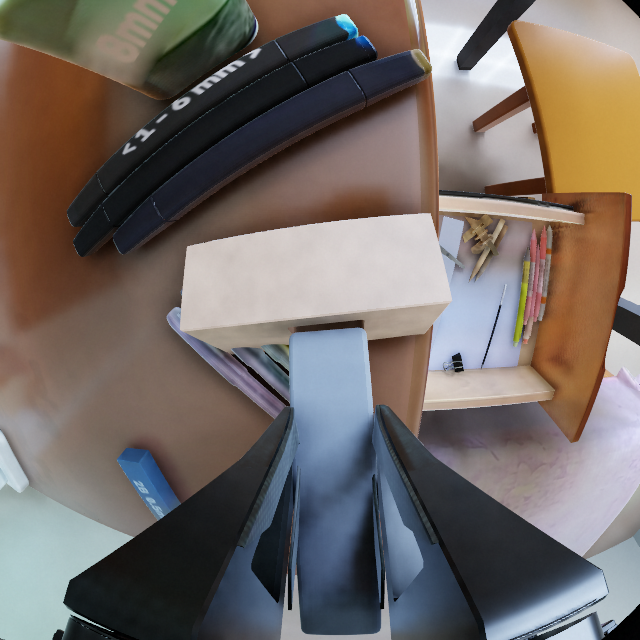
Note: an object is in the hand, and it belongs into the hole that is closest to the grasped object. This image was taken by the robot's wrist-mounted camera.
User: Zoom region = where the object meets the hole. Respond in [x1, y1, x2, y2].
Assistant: [80, 270, 450, 640]
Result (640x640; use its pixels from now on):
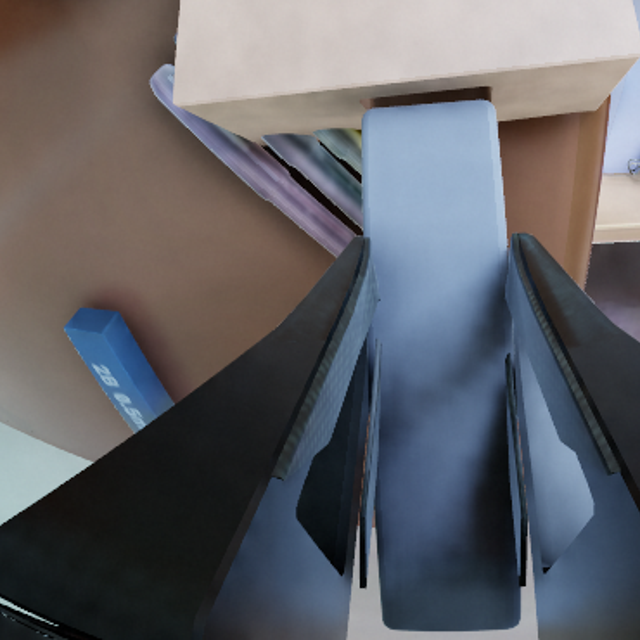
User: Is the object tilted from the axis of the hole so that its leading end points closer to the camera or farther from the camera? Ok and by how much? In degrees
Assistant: Farther, 6 degrees
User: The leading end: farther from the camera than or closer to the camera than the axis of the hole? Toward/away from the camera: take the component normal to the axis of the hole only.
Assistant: Closer
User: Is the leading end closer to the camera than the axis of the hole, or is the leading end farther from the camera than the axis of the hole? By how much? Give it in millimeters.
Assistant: Closer, 2.3 mm
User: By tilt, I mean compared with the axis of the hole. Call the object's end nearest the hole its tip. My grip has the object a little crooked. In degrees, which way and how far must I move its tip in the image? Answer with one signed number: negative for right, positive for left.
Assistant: 2°
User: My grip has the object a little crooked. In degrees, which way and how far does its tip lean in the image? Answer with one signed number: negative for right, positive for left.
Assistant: -2°
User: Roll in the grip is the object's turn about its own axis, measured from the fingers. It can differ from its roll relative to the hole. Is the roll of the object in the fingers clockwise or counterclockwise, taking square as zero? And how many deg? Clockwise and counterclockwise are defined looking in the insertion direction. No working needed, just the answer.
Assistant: Counterclockwise, 5 degrees
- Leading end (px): (429, 113)
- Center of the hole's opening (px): (427, 101)
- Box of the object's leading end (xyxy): [360, 96, 493, 128]
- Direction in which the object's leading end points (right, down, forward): [-0.04, -0.92, 0.38]
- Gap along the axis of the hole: 3.1 mm
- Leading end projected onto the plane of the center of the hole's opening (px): (428, 98)
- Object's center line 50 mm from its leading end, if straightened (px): (449, 362)
